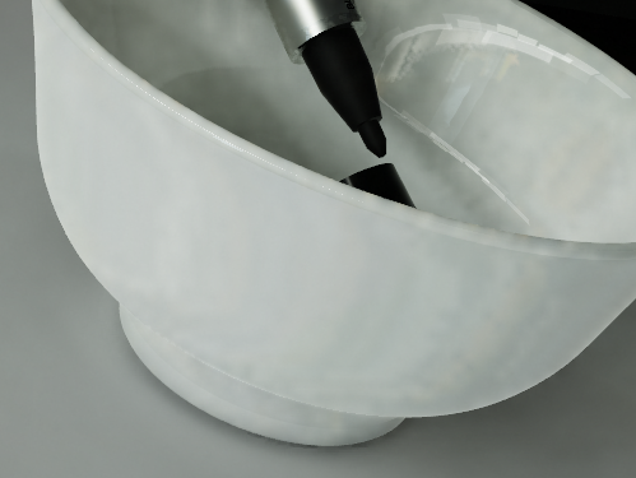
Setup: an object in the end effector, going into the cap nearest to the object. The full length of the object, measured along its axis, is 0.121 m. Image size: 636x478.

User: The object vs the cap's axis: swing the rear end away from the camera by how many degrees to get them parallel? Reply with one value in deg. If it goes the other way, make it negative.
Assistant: 0

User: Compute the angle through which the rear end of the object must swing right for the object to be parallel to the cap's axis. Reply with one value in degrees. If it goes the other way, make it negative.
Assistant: 0
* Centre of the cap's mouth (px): (355, 182)
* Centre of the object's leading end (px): (383, 157)
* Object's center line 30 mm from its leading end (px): (314, 14)
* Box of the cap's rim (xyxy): [322, 165, 388, 199]
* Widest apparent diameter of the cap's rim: 73 px
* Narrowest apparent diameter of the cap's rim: 15 px
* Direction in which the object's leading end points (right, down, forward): [0.42, 0.89, -0.16]
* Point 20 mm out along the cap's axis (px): (310, 86)
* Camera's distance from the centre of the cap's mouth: 25.4 cm
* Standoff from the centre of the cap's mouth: 2 mm
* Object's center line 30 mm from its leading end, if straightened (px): (315, 13)
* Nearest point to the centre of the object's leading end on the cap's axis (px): (351, 174)
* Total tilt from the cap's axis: 0 deg
